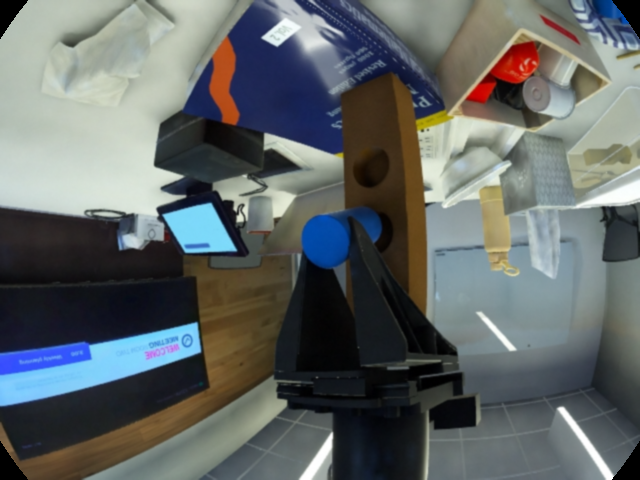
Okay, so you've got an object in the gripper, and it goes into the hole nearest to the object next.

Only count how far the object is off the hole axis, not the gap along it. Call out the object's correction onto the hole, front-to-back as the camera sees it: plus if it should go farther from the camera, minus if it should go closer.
-3.9 mm
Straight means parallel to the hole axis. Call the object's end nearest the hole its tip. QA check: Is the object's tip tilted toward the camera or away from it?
The tip is tilted 16° away from the camera.
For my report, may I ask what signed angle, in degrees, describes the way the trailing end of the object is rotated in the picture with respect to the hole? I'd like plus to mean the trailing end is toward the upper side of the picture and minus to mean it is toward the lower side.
-11°
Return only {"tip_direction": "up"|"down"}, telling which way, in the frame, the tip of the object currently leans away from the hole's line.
{"tip_direction": "up"}
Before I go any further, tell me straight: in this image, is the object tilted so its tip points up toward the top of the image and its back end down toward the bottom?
Yes
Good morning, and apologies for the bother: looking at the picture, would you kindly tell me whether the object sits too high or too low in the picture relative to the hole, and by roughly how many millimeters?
Too high, by 3.5 mm
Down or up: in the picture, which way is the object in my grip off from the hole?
up
